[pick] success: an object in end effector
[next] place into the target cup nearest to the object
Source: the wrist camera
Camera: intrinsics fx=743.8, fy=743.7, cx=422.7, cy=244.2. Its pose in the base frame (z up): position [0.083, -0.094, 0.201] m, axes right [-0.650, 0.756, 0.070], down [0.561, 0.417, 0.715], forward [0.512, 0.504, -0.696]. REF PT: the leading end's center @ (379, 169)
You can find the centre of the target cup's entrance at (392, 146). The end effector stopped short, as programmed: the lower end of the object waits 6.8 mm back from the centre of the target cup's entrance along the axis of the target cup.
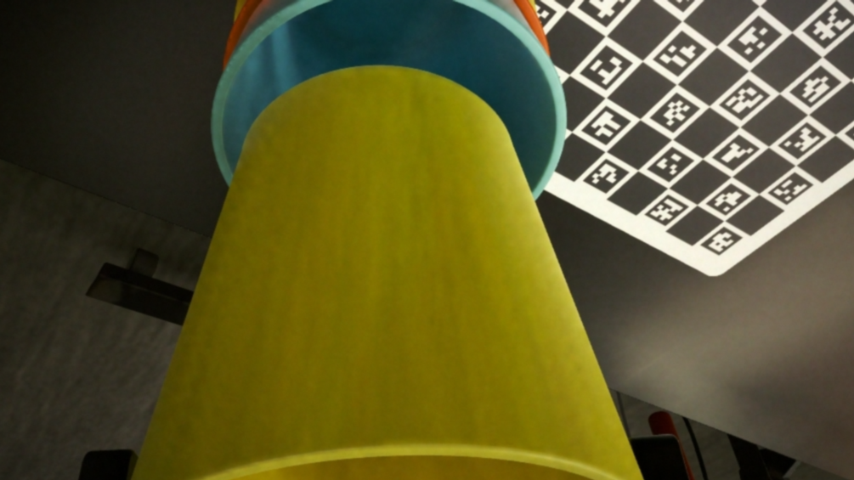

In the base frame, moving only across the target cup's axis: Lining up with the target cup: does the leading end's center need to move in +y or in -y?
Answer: +y
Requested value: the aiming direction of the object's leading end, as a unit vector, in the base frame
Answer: [-0.08, -0.05, -1.00]
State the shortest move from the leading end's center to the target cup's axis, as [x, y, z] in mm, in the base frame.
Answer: [-2.5, 1.9, 0.0]
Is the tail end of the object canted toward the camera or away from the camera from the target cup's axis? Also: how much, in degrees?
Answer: away, 5°
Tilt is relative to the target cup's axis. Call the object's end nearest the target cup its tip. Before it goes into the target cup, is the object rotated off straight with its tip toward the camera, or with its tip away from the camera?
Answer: It's rotated with its tip toward the camera.
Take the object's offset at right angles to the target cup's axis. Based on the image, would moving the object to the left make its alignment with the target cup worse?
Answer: Yes
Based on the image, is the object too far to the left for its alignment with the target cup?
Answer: Yes
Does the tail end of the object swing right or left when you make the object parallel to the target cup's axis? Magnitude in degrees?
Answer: right, 1°
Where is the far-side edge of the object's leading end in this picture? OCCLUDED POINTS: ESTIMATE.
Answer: (384, 251)
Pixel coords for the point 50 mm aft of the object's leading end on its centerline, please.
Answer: (384, 375)
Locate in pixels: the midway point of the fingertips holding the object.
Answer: (388, 410)
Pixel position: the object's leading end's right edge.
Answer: (511, 164)
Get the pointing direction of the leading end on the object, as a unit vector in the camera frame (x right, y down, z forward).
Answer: [-0.06, -0.78, 0.62]
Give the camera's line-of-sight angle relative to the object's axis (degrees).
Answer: 45°
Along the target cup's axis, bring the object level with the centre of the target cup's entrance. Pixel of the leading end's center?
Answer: (378, 149)
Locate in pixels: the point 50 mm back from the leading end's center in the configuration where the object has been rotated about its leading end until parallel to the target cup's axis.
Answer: (387, 360)
